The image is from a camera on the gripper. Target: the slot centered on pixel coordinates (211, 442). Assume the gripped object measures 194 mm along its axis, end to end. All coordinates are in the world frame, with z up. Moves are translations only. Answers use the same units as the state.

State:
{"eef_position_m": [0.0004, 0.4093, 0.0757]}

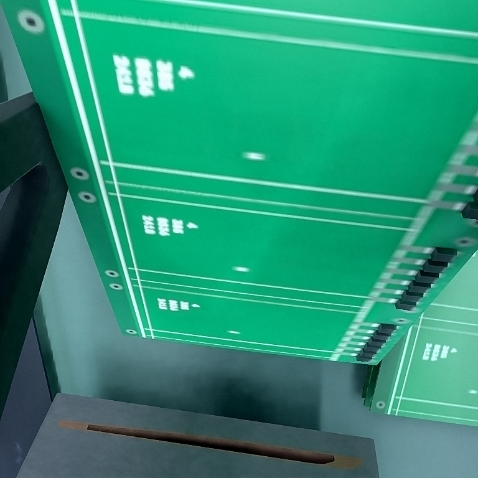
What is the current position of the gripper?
[0.0004, 0.4093, 0.0757]
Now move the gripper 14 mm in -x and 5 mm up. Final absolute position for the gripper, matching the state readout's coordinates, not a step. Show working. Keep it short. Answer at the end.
Now at [0.0004, 0.4093, 0.0757]
Move by [-0.0140, 0.0000, 0.0050]
x: 0.0004 - 0.0140 = -0.0136
y: 0.4093 + 0.0000 = 0.4093
z: 0.0757 + 0.0050 = 0.0807
So: [-0.0136, 0.4093, 0.0807]
